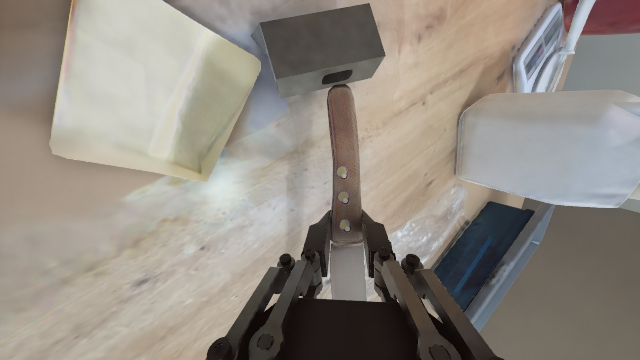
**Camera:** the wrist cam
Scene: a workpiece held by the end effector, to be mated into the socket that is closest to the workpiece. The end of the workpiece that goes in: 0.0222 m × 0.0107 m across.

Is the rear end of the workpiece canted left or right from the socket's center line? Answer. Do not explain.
Left
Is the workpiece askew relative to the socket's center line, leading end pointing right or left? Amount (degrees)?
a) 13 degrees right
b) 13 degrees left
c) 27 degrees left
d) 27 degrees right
a
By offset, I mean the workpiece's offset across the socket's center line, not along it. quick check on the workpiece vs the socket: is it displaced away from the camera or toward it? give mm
toward the camera, 3 mm
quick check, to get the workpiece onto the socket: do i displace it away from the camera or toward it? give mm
away from the camera, 3 mm
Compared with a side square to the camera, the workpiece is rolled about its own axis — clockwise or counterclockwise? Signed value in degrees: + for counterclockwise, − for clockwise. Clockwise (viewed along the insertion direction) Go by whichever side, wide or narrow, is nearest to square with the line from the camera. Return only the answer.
-5
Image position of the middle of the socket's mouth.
(337, 77)
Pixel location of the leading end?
(339, 86)
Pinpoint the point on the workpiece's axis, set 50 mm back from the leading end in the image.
(343, 148)
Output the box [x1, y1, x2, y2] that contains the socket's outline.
[321, 69, 352, 84]
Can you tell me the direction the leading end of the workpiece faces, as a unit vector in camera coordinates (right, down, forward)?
[-0.07, -1.00, -0.02]
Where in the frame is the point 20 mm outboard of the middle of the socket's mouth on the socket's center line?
(344, 100)
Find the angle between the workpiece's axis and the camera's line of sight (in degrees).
65 degrees
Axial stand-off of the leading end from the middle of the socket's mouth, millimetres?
9 mm
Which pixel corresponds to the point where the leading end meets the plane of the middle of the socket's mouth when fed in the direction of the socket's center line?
(336, 75)
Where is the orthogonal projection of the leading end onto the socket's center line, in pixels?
(340, 87)
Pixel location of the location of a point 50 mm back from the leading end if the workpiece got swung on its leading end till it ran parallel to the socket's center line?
(357, 145)
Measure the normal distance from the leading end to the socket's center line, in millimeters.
3 mm
